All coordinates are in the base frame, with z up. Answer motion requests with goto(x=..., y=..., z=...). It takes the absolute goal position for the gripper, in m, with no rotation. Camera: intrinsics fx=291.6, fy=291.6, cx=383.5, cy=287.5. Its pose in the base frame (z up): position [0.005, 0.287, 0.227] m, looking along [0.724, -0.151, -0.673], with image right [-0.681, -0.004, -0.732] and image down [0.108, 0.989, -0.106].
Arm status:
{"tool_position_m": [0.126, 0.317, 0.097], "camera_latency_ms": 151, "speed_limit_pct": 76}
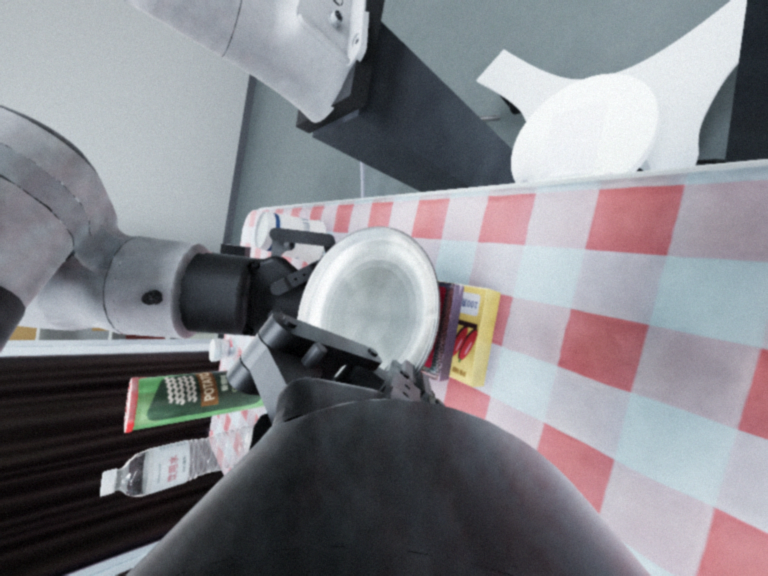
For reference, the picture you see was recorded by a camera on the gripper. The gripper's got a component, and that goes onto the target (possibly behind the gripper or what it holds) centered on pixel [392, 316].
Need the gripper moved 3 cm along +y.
goto(x=0.126, y=0.347, z=0.097)
